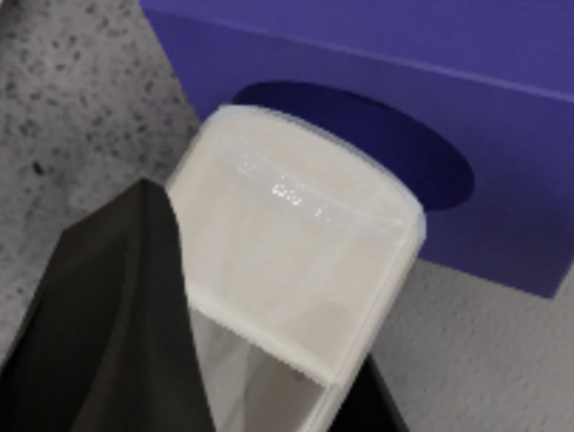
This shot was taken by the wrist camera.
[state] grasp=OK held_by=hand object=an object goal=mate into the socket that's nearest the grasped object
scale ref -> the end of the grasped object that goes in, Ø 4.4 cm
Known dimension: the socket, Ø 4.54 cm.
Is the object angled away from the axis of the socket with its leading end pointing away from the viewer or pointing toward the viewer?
toward

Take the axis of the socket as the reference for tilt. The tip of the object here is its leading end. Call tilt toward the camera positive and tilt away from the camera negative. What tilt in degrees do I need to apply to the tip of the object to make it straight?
-7°

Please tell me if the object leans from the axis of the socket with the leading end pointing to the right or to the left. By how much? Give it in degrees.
right, 7 degrees

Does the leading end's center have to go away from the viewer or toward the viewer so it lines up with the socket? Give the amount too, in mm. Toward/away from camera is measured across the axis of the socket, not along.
toward, 0.7 mm

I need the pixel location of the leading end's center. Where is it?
x=322, y=160

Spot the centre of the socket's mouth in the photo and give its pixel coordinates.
x=345, y=151

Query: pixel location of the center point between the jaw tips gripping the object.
x=219, y=266

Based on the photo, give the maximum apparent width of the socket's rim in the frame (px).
258 px

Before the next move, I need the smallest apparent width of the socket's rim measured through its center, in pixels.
101 px

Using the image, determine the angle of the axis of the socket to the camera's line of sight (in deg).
67 degrees

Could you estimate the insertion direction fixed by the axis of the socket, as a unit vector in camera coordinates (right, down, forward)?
[0.40, -0.86, 0.33]

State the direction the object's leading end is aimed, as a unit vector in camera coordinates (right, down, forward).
[0.50, -0.84, 0.19]

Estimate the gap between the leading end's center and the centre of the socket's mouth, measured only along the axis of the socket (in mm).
2.8 mm

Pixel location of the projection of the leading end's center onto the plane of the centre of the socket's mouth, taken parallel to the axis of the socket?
x=328, y=146
